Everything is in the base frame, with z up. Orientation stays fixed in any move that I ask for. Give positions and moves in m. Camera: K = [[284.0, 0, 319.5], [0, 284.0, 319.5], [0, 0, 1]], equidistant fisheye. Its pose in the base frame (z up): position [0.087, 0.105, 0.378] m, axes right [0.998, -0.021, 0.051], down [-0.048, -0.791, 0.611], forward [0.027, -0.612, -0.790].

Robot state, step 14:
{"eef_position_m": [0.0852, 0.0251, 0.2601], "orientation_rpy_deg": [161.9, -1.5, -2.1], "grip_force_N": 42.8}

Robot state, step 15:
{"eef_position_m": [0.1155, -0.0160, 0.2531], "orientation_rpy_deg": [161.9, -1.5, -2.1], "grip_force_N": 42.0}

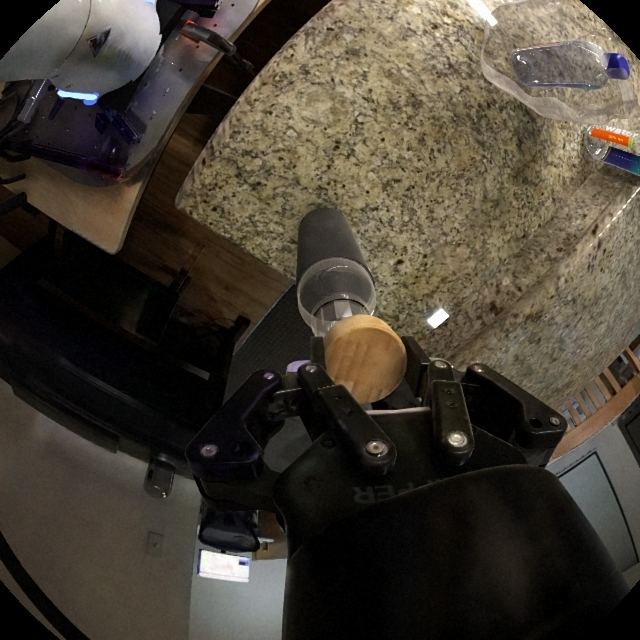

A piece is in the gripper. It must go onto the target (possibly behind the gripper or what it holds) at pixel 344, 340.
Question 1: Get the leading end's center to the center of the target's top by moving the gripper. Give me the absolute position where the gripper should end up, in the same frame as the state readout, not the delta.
[0.1089, -0.0266, 0.2293]
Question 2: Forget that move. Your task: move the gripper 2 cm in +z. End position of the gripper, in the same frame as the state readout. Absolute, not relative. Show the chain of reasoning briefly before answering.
Now at [0.1155, -0.0160, 0.2531]
Move by [0.0000, 0.0000, 0.0200]
x: 0.1155 + 0.0000 = 0.1155
y: -0.0160 + 0.0000 = -0.0160
z: 0.2531 + 0.0200 = 0.2731
So: [0.1155, -0.0160, 0.2731]
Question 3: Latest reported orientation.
[161.9, -1.5, -2.1]
